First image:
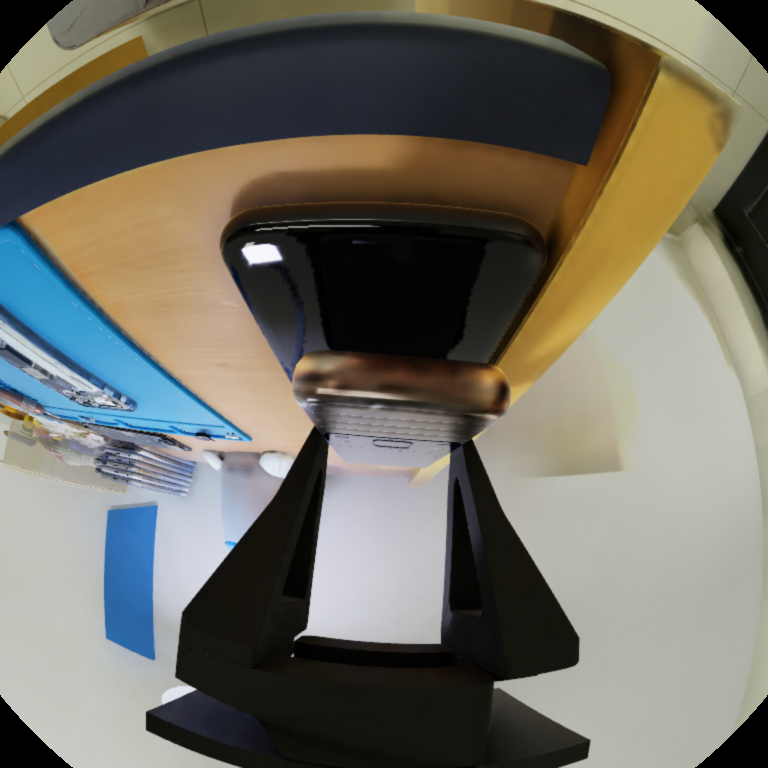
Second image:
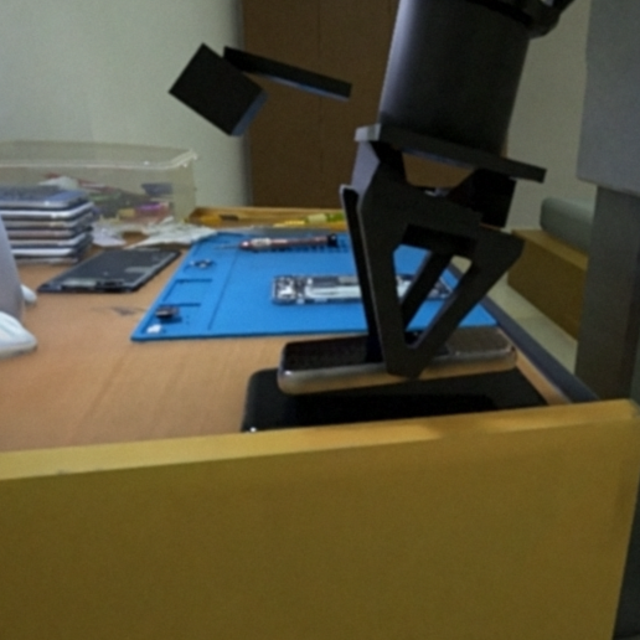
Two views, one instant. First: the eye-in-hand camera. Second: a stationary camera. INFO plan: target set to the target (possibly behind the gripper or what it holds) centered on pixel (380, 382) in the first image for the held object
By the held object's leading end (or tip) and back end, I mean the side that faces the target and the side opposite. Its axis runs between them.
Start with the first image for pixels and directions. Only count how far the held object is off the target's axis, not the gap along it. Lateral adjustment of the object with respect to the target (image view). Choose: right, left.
Left
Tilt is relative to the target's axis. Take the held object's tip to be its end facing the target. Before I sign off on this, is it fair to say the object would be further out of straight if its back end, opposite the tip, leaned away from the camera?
Yes
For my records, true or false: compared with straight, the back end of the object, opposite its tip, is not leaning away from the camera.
False
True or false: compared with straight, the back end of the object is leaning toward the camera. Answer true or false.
false
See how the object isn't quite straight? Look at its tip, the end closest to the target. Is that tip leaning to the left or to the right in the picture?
Right
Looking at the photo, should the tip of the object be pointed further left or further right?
It should be pointed further left.
